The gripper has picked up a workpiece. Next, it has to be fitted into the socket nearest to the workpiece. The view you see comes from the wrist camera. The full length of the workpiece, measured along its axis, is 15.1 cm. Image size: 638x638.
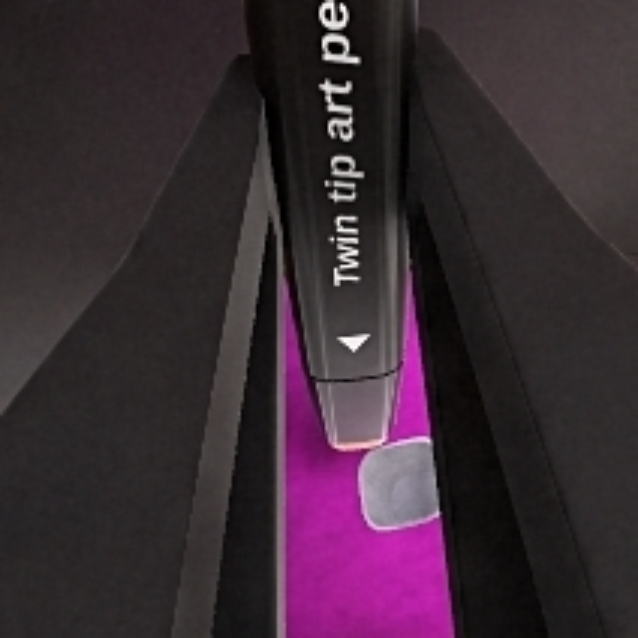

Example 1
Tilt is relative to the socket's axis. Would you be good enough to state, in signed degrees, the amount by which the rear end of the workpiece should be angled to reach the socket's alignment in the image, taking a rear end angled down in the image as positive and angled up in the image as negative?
+1.7°

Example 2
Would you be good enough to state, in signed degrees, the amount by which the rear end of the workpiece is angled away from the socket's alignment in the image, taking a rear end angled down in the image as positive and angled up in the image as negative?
-1.7°

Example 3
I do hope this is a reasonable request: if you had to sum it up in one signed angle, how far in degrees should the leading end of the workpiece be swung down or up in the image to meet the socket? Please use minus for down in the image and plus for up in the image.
+1.7°

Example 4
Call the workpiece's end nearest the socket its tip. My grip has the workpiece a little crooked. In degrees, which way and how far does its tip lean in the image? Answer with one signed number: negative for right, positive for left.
21.3°

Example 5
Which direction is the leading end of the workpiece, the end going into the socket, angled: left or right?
left

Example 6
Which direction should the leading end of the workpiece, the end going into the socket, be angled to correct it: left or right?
right

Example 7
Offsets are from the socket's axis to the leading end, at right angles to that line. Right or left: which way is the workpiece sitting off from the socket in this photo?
right
